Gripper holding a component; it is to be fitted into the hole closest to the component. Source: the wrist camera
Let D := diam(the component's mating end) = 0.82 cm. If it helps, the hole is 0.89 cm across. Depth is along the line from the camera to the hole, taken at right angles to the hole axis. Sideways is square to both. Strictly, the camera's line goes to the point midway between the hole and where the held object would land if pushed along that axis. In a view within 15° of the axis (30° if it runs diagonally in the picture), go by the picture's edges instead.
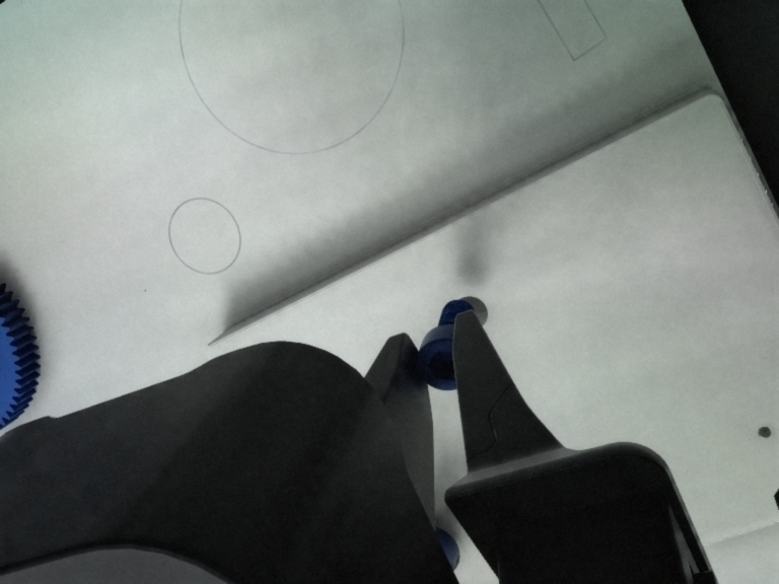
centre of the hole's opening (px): x=469, y=313
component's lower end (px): x=458, y=314

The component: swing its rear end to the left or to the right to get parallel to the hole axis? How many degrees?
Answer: left, 5°

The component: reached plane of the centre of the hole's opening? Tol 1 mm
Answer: no
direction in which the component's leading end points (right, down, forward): [0.18, -0.36, 0.91]
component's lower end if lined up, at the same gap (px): x=464, y=323
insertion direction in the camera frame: [0.24, -0.29, 0.93]
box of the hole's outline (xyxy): [452, 296, 487, 330]
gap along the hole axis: 8.3 mm

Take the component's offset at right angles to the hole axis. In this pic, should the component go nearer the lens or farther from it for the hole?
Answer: Farther
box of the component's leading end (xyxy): [442, 298, 475, 329]

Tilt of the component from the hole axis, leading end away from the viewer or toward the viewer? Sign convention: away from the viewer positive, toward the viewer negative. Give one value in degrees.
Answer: -3
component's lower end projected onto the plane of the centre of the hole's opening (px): x=464, y=303
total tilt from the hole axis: 6°
